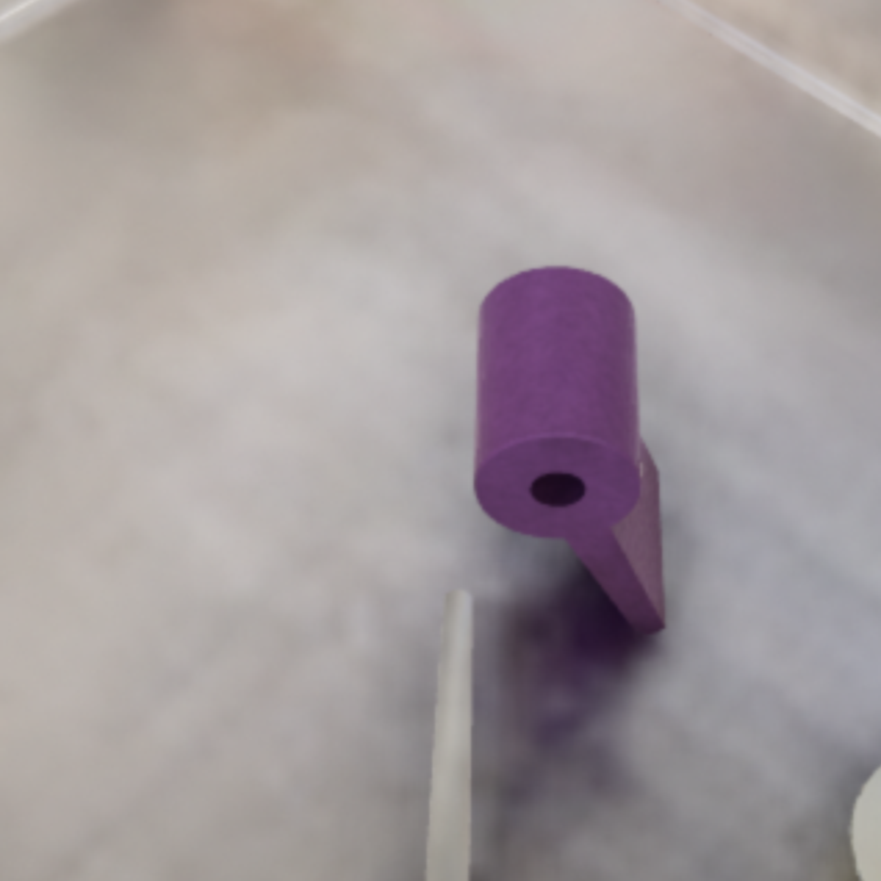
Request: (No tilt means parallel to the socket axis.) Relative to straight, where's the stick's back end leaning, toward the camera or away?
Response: It's leaning toward the camera.
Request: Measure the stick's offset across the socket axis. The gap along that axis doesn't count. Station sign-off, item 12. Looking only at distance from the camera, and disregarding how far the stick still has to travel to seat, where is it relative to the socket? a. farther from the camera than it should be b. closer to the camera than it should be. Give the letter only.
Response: a
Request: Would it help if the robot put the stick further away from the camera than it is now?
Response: No
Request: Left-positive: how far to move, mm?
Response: -12.3 mm
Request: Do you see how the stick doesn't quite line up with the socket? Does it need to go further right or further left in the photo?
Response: It needs to go further right.
